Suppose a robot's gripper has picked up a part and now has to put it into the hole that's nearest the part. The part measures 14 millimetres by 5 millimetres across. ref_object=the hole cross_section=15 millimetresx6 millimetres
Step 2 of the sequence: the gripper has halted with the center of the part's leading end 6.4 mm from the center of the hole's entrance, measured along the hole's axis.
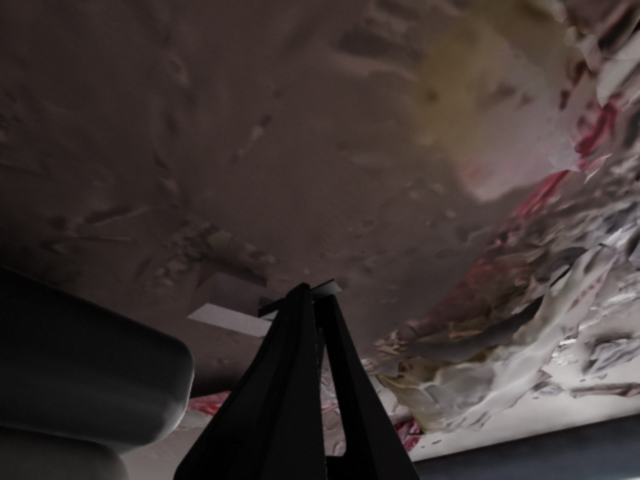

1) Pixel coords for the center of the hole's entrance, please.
(270,304)
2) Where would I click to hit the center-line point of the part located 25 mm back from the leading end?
(290,305)
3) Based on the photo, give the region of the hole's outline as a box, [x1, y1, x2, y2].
[257, 295, 282, 312]
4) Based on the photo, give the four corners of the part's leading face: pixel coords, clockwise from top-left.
(257,309), (280,310), (280,319), (257,318)
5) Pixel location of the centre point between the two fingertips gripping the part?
(311,292)
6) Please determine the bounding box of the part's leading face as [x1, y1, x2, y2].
[257, 309, 280, 319]
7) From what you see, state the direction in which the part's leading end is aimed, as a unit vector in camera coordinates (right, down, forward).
[-0.55, 0.36, 0.76]
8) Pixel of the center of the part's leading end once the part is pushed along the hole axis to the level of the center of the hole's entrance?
(264,316)
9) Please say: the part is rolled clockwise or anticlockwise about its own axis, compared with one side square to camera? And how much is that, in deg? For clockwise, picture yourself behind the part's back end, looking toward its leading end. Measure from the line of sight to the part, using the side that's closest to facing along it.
23° clockwise
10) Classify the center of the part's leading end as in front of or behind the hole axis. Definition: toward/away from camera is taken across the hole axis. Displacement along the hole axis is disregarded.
In front
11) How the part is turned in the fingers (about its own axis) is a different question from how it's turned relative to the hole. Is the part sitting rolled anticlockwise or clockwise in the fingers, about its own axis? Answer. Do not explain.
Anticlockwise
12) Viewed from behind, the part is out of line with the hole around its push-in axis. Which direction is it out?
Counterclockwise
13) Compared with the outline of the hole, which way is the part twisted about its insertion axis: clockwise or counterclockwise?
It's twisted counterclockwise.
